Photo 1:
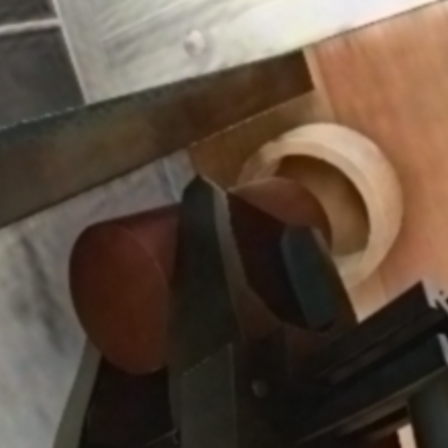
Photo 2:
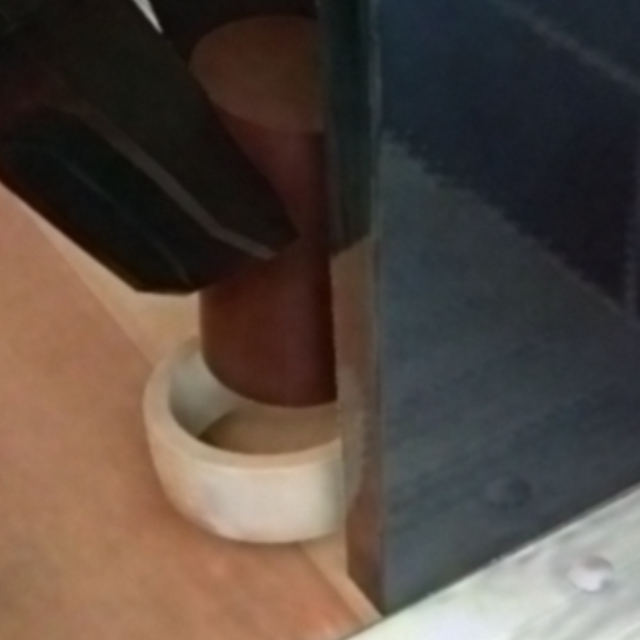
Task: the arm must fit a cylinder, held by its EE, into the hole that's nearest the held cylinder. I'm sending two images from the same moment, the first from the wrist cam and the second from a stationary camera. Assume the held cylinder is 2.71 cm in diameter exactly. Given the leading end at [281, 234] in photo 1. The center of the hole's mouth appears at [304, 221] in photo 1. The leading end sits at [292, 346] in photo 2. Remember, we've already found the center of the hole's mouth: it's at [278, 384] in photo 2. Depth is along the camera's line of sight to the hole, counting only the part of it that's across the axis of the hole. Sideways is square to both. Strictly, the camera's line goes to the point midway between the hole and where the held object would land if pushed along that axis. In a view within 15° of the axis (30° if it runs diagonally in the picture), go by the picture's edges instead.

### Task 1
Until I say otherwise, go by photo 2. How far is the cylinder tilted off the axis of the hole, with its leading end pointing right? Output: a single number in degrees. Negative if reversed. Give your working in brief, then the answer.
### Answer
Leading end at [292, 346]
50 mm back along its center line: [302, 75]
If it were straight, that would be at [248, 49]
The difference has a component of 48.1 px right
At about 7.95 px/mm, that's 48.1 / 7.95 = 6.1 mm
Its back end leans asin(6.1 / 50) = 7° that way, so its leading end points left
=> -7

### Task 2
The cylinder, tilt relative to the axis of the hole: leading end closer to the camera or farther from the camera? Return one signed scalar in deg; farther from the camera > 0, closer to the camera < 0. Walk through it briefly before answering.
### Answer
Leading end at [292, 346]
50 mm back along its center line: [302, 75]
If it were straight, that would be at [248, 49]
The difference has a component of 22.7 px closer to the camera
At about 3.41 px/mm, that's 22.7 / 3.41 = 6.7 mm
Its back end leans asin(6.7 / 50) = 8° that way, so its leading end points farther from the camera
=> +8

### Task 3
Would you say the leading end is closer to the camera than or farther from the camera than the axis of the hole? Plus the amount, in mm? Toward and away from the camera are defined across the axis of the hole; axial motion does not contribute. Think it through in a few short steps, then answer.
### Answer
Photo 2: leading end at [292, 346], hole at [278, 384]
Photo 1: leading end at [281, 234], hole at [304, 221]
Let g be the gap along the axis, d the offset away from photo 2's camera, and s the offset to the right in photo 2
s ≈ 2.9 mm
In photo 2 it looks 5.7 mm out along the axis: 0.78 g + 0.63 d - 0.01 s = 5.7
In photo 1 it looks -1.1 mm across the axis (down is positive): 0.64 d - 0.77 s = -1.1
Solving: g = 5.9 mm, d = 1.8 mm
=> Farther, 1.8 mm

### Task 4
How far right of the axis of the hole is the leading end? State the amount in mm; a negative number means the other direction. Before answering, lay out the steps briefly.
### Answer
Leading end at [292, 346], hole at [278, 384]
Gap along the axis ≈ 5.9 mm
Pushed straight in, it lands at [296, 375]
Its miss has a component of 18.7 px right
Scale that way ≈ 6.53 px/mm
Offset = 18.7 / 6.53 = 2.9 mm
=> +2.9

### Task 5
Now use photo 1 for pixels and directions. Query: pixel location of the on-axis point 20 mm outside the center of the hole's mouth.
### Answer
[264, 256]

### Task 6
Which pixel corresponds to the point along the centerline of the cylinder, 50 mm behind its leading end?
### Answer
[118, 299]

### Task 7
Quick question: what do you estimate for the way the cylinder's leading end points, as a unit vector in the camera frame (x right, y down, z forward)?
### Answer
[0.67, -0.08, 0.73]

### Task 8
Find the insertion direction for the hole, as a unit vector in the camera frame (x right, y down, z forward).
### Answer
[0.58, -0.22, 0.78]

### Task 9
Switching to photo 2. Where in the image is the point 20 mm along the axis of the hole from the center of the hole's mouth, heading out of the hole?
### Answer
[262, 281]

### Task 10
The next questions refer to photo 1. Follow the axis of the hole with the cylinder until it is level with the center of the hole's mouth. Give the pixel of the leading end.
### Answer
[292, 225]

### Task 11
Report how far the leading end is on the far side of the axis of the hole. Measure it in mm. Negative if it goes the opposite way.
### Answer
+3.2

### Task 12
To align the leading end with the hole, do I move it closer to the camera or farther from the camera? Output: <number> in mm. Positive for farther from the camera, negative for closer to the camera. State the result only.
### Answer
-3.2
